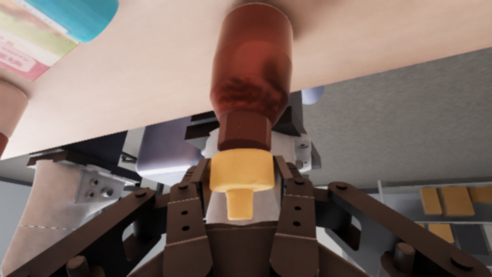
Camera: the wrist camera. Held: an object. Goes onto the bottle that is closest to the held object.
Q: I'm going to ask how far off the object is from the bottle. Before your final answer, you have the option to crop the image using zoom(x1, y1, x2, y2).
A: zoom(180, 110, 310, 240)
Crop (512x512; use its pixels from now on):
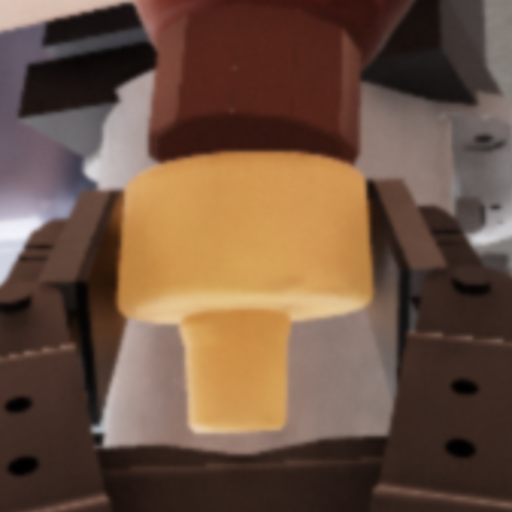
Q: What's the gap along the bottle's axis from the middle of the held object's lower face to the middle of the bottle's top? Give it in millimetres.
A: 4 mm
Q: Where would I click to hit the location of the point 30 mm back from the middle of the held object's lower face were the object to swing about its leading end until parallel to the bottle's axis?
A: (232, 366)
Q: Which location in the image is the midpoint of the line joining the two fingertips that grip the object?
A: (244, 249)
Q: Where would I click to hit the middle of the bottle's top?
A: (251, 155)
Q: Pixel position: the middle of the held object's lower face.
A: (245, 182)
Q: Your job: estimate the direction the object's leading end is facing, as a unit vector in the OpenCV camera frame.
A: [-0.04, -0.95, 0.32]
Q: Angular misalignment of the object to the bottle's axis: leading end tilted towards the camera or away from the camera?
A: Towards
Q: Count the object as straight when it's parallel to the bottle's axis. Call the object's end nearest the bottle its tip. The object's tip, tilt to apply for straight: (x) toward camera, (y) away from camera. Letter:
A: y
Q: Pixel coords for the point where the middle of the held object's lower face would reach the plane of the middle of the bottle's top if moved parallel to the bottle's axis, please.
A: (246, 162)
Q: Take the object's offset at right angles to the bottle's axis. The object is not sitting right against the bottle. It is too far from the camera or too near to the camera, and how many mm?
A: Too far from the camera, by 3 mm.
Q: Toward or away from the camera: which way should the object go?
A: Toward the camera
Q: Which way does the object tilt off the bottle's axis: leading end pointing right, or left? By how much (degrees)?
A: Left, 6°
